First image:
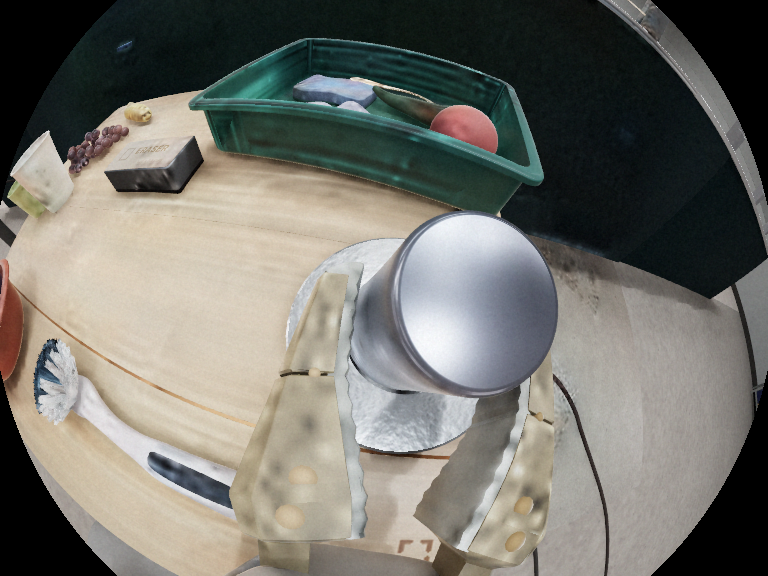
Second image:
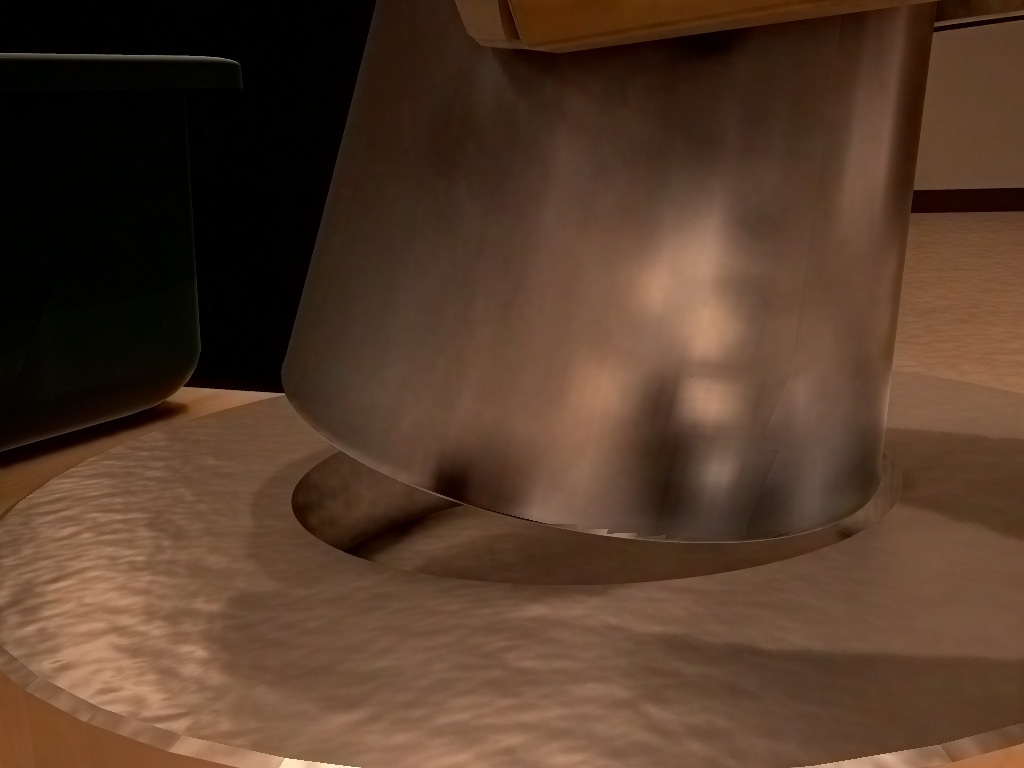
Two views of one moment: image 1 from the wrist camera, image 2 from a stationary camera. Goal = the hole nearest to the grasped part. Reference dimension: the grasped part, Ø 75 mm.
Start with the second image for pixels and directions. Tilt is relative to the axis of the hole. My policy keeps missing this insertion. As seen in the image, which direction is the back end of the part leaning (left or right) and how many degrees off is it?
Right, 12 degrees
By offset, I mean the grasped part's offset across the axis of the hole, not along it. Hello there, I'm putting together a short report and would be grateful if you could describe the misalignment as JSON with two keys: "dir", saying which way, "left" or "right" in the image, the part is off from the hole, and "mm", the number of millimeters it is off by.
{"dir": "left", "mm": 1}
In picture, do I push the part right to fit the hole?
Yes
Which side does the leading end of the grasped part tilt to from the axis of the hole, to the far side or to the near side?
Far side
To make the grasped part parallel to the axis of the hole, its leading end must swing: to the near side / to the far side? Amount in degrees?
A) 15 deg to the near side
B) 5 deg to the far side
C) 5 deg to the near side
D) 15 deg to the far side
C
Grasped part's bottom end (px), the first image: (407, 328)
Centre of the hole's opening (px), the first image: (405, 334)
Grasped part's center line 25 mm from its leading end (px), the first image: (416, 325)
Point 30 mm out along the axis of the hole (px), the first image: (417, 318)
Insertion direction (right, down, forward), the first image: [-0.15, 0.43, 0.89]
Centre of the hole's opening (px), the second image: (591, 471)
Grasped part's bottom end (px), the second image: (579, 408)
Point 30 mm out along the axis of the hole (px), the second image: (582, 237)
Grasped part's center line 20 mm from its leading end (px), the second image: (608, 255)
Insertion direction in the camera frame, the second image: [0.05, 0.97, 0.22]
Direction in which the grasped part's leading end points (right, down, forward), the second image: [-0.16, 0.94, 0.31]
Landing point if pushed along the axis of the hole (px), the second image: (582, 472)
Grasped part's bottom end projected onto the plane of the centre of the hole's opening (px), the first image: (404, 332)
